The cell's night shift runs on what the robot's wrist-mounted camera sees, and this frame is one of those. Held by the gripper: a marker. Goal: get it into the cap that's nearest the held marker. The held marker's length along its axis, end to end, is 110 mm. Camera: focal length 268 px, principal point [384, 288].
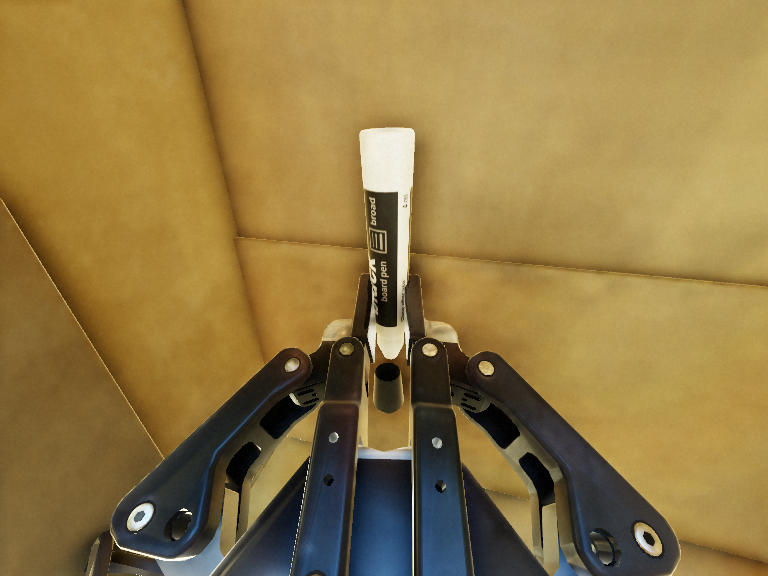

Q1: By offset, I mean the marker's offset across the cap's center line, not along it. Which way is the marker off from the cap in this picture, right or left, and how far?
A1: Right, 2.0 mm
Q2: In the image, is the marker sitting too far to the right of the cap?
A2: Yes
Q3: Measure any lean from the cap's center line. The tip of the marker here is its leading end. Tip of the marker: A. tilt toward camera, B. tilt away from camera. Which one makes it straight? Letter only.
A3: A
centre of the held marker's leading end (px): [390, 353]
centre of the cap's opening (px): [387, 371]
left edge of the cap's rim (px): [375, 372]
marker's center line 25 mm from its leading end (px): [390, 320]
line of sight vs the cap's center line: 45.6 deg
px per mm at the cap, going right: 1.7
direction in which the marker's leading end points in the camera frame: [0.03, 0.82, 0.58]
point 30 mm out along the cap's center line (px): [386, 330]
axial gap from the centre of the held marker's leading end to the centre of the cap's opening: 12.8 mm
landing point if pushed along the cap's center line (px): [391, 370]
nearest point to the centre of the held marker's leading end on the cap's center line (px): [387, 354]
